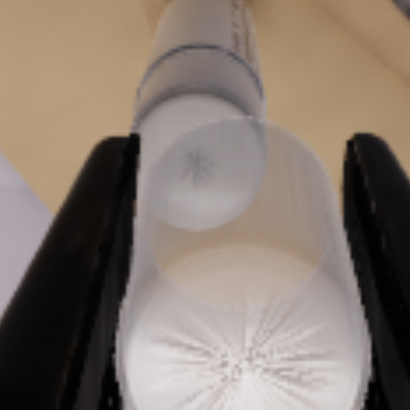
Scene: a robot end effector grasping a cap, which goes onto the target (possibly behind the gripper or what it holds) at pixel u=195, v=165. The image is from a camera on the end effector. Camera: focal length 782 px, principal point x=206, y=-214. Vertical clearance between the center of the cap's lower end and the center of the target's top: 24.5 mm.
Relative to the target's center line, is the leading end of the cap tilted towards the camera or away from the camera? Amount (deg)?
Towards, 5°
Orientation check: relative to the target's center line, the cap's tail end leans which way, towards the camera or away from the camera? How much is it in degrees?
Away, 5°
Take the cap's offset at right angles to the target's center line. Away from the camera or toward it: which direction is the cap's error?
Toward the camera.
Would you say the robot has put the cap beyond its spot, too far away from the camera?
No
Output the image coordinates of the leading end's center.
x=237, y=214
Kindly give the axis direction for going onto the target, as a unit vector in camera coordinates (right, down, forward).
[0.02, 0.05, 1.00]
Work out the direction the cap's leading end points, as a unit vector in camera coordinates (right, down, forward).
[0.02, -0.04, 1.00]
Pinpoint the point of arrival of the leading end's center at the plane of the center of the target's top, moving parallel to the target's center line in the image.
x=234, y=138
